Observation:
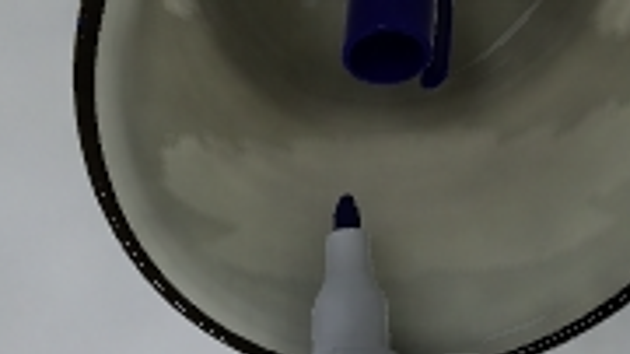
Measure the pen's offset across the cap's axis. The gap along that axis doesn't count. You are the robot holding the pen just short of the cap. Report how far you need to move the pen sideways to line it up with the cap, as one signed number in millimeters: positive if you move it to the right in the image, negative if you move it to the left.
+4.7 mm
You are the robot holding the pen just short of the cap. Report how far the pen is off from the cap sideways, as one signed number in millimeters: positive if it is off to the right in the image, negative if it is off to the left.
-4.7 mm
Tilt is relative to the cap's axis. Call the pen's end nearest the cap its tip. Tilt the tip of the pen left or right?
Right
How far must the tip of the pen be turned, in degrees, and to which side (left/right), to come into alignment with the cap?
7 degrees, right
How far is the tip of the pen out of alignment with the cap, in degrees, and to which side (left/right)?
7 degrees, left
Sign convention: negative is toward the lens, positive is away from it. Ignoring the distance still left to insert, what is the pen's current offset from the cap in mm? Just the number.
-3.2
